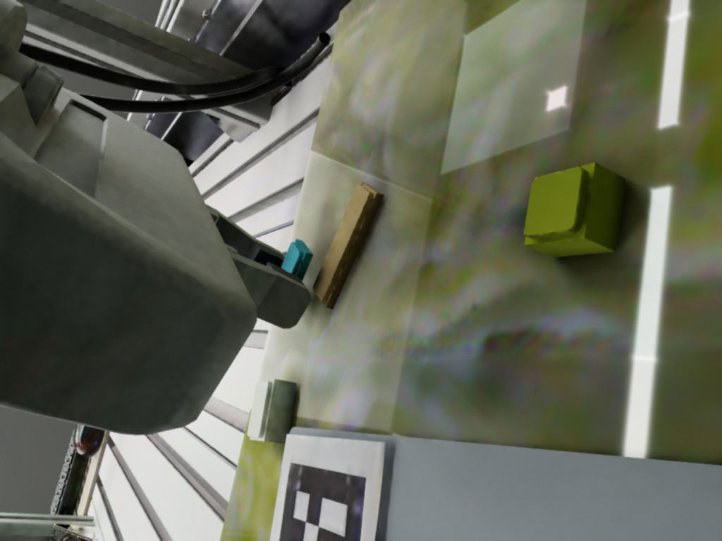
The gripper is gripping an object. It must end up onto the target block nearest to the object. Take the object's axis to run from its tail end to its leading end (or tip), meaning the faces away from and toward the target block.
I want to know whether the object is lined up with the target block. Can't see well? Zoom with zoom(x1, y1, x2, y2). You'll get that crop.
zoom(150, 140, 420, 410)
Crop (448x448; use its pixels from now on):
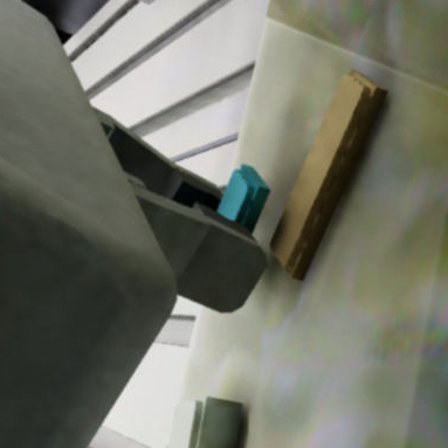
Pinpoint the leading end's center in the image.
[238, 235]
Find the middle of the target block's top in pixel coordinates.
[314, 170]
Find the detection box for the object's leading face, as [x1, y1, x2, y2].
[208, 166, 271, 305]
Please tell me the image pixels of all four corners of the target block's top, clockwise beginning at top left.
[343, 70], [365, 86], [284, 270], [267, 246]
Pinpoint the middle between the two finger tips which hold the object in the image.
[234, 251]
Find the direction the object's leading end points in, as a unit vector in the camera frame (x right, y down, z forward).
[0.85, 0.25, 0.47]
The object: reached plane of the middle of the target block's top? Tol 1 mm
No
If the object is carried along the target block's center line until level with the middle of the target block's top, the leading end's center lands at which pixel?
[252, 239]
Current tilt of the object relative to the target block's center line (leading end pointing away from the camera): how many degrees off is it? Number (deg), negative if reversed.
0
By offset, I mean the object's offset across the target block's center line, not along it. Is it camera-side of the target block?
No.
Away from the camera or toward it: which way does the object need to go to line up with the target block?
toward
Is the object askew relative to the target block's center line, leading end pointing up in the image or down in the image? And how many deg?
Up, 1°
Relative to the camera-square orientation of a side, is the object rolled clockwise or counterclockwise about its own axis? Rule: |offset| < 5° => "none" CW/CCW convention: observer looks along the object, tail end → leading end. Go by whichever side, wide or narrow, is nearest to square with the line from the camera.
Clockwise
